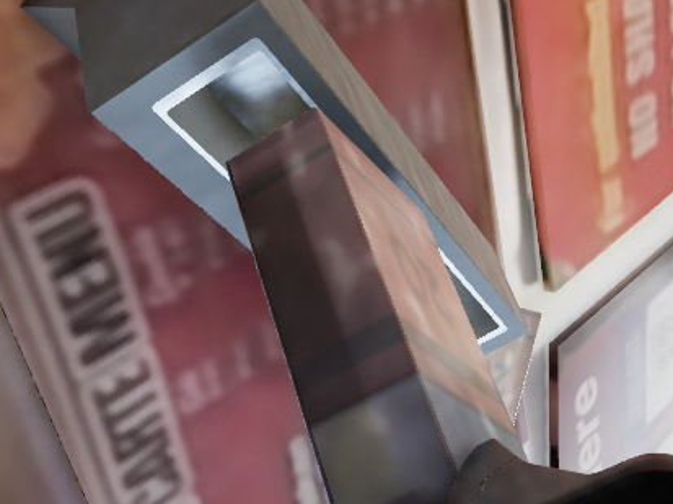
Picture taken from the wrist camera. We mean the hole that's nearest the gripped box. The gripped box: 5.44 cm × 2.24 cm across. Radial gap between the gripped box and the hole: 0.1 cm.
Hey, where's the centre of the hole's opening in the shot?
(284, 157)

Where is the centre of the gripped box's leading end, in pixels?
(332, 190)

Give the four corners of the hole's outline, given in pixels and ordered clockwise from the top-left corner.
(164, 112), (260, 49), (387, 196), (304, 244)

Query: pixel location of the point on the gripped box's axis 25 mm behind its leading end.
(367, 283)

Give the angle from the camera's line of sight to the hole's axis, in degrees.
44

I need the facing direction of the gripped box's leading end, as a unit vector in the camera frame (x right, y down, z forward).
[-0.30, -0.83, 0.48]

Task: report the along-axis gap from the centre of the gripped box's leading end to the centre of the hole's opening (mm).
12.0

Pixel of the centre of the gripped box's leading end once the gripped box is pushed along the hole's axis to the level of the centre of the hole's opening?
(320, 153)

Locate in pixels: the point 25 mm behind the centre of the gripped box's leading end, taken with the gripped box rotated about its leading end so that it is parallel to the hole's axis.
(360, 274)

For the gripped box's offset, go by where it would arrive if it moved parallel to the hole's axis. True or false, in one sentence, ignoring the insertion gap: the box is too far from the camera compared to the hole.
True, it is too far from the camera.

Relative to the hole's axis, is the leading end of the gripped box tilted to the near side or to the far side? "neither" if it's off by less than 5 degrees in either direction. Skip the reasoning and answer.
Near side

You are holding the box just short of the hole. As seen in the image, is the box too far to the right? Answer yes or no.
Yes

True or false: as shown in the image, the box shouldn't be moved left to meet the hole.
False

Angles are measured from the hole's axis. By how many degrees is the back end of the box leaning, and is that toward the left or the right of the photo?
2°, toward the right.

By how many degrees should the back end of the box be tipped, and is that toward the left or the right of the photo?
2°, toward the left.
